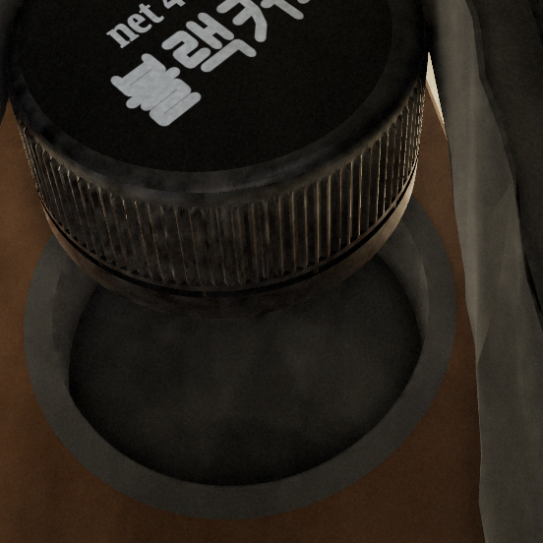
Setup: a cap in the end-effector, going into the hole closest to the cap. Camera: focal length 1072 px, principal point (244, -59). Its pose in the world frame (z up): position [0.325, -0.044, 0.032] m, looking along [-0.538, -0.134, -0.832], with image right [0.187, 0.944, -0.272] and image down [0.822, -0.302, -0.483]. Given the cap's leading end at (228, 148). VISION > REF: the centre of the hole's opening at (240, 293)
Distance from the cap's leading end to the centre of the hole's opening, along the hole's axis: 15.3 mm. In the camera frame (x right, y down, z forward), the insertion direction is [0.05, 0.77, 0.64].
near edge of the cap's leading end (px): (243, 321)
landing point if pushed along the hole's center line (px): (235, 234)
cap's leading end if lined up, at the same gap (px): (233, 208)
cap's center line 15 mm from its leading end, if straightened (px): (219, 49)

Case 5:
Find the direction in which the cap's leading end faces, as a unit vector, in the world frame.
[0.28, -0.28, -0.92]

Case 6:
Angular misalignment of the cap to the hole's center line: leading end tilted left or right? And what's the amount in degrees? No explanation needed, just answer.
0°

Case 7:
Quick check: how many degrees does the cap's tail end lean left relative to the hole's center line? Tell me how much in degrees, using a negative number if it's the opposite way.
0

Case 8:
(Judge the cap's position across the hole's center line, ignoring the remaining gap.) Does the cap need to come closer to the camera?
Yes.

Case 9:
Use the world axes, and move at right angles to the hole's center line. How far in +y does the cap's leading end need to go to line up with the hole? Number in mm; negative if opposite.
0

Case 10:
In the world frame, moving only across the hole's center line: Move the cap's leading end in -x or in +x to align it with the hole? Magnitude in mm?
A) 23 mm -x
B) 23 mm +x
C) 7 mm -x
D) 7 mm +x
D

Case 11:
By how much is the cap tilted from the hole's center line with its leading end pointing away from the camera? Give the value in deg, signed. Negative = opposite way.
1
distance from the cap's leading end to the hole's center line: 8 mm
